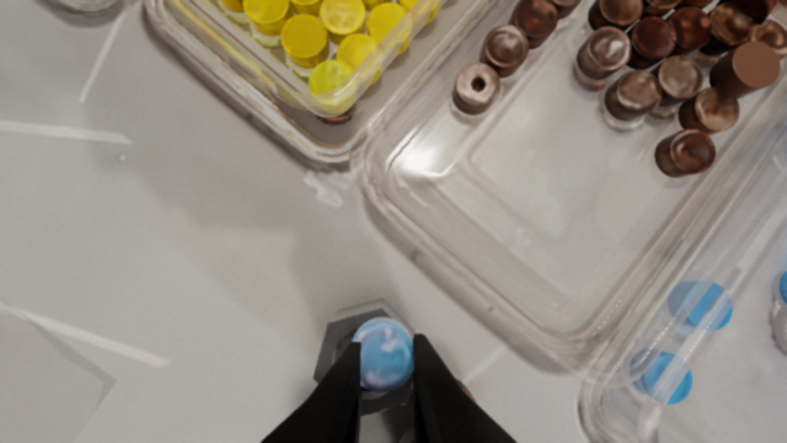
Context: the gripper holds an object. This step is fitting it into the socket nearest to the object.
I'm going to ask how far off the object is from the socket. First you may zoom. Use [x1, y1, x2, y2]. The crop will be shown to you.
[260, 223, 480, 443]
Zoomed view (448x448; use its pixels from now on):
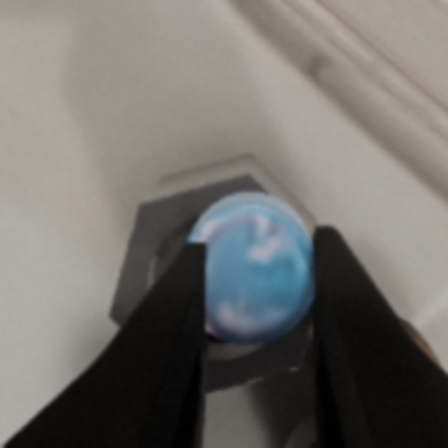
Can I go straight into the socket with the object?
Not yet. Move the object 5.0 mm left and 6.2 mm toward the bottom of the picture. Then push it straight in.
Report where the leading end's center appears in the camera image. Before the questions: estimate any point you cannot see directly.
[250, 253]
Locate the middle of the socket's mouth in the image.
[219, 285]
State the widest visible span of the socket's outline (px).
149 px
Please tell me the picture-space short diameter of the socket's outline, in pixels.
143 px
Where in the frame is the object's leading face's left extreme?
[188, 253]
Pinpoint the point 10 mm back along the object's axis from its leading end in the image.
[248, 270]
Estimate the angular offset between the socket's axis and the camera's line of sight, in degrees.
16 degrees
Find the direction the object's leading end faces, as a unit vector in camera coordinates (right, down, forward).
[-0.01, 0.10, 1.00]
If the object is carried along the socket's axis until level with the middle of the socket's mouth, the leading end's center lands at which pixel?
[250, 245]
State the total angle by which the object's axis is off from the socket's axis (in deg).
1 degree
